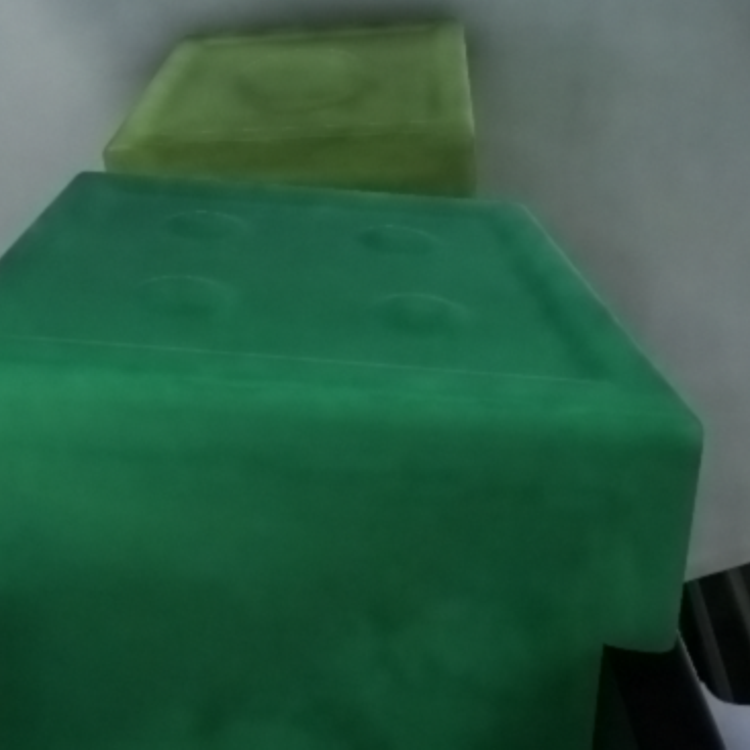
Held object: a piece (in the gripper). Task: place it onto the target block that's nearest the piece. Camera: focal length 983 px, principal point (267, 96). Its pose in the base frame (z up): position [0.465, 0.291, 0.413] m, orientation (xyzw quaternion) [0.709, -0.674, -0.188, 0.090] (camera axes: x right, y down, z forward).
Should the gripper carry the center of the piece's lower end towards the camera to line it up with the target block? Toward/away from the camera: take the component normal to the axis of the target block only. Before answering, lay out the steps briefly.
Leading end at (287, 393), target block at (300, 302)
Gap along the axis ≈ 27.2 mm
Pushed straight on, it lands at (310, 274)
Its miss has a component of 29.7 px towards the camera
Scale that way ≈ 5.55 px/mm
Offset = 29.7 / 5.55 = 5.4 mm
Final answer: no
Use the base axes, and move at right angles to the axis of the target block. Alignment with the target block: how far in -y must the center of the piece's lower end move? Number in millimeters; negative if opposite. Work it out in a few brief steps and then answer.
Move right ≈ -0.8 mm, along [-0.13, -0.99, 0.00]
Move away from the camera ≈ 5.4 mm, along [-0.99, 0.13, 0.00]
y: -0.8 × -0.99 + 5.4 × 0.13 = 1.5 mm
Final answer: -1.5
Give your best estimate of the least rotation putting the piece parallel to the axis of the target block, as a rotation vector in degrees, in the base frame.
[-6, -13, 0]
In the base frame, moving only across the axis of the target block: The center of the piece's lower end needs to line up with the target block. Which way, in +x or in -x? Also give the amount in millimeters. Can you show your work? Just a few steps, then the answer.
Move right ≈ -0.8 mm, along [-0.13, -0.99, 0.00]
Move away from the camera ≈ 5.4 mm, along [-0.99, 0.13, 0.00]
x: -0.8 × -0.13 + 5.4 × -0.99 = -5.2 mm
Final answer: -x, 5.2 mm
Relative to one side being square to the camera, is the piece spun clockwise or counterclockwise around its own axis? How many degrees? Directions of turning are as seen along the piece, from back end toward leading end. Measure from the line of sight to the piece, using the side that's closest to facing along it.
clockwise, 3°
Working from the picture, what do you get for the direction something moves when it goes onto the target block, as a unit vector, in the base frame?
[0.00, 0.00, -1.00]
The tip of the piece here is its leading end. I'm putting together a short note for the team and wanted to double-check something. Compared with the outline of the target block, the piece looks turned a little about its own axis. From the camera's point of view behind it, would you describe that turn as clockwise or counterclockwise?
Clockwise
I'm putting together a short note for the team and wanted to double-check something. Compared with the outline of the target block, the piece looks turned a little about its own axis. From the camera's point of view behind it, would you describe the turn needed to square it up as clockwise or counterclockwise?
Counterclockwise
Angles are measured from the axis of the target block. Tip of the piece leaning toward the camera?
No
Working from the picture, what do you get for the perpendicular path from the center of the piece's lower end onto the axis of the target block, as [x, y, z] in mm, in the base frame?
[-5.2, 1.5, 0.0]
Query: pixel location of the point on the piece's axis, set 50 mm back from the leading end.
(280, 708)
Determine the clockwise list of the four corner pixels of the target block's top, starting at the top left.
(97, 149), (475, 131), (489, 445), (156, 442)
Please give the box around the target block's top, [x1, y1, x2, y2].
[97, 131, 489, 445]
